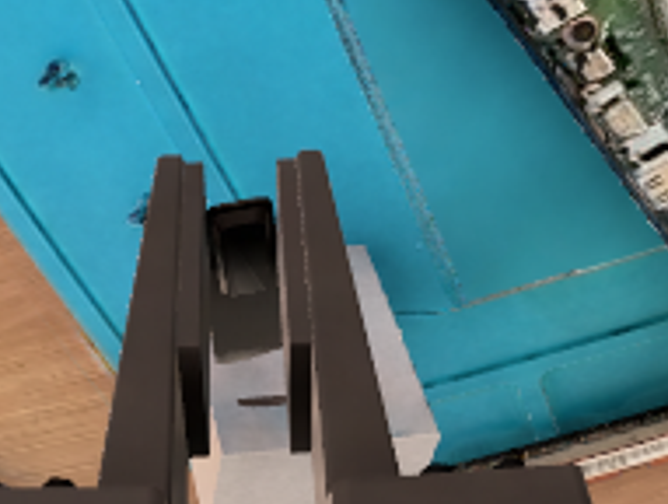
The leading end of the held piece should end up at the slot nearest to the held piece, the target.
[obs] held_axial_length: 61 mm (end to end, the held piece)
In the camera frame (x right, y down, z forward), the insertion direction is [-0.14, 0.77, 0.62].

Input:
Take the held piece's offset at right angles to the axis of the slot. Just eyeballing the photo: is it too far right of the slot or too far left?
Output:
It's too far left.

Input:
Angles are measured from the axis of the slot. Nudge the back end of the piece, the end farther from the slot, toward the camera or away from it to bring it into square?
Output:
Away from it

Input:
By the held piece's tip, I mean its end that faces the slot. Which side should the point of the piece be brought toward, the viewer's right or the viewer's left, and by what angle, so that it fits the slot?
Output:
The viewer's left, 5°

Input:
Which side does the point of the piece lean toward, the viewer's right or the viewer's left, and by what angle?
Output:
The viewer's right, 5°

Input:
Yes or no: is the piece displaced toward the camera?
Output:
Yes

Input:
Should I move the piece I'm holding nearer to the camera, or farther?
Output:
I should move it farther.
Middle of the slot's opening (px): (275, 400)
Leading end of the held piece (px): (251, 356)
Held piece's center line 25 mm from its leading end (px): (247, 304)
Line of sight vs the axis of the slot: 40°
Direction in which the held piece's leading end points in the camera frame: [0.00, 0.51, 0.86]
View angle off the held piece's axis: 21°
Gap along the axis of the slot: 13.6 mm
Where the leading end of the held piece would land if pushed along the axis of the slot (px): (243, 400)
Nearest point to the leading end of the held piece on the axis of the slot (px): (285, 357)
